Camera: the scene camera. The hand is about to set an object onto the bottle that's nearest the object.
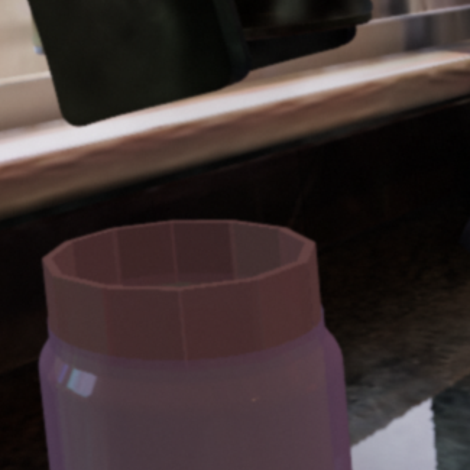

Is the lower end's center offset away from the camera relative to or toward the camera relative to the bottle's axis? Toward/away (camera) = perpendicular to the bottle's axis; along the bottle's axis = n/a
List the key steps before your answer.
Lower end at [196, 37], bottle at [174, 250]
Gap along the axis ≈ 30.6 mm
Pushed straight on, it lands at [216, 254]
Its miss has a component of 6.6 px toward the camera
Scale that way ≈ 1.83 px/mm
Offset = 6.6 / 1.83 = 3.6 mm
=> toward
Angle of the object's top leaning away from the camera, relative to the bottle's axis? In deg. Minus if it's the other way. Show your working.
If it were straight, the object would be seen about 88° from end-on
It's seen about 88° from end-on
Its top leans 88 - 88 = 0°
=> 0
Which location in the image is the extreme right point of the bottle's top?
[313, 243]
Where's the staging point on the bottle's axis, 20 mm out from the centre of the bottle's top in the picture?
[160, 114]
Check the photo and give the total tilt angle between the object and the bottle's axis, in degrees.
0 degrees
